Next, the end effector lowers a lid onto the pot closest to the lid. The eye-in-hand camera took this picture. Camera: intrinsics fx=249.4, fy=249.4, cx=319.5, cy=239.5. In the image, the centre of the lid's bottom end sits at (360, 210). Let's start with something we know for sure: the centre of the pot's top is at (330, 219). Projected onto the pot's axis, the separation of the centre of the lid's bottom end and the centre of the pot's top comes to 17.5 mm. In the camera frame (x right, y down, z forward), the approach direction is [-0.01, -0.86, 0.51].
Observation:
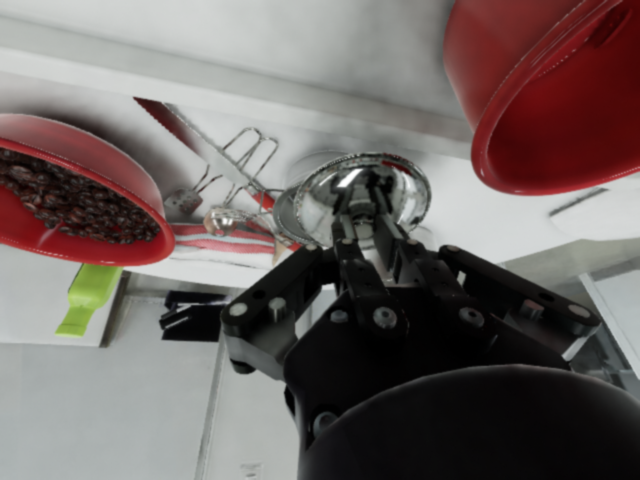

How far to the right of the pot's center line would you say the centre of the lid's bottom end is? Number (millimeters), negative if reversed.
24
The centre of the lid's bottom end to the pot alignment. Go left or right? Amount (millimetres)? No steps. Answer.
left, 24 mm
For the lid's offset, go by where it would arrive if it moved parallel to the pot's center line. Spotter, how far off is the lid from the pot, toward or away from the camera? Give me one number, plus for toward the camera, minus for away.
+33 mm
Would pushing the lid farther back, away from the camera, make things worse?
No
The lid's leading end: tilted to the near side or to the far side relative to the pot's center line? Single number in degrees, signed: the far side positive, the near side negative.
7
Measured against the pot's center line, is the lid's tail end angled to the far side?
no
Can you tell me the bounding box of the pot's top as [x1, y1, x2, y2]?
[272, 177, 388, 247]
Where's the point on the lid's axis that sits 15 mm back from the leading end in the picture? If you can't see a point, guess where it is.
(362, 226)
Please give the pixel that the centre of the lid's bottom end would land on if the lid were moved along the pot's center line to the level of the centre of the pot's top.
(358, 191)
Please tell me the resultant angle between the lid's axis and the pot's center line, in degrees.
7°
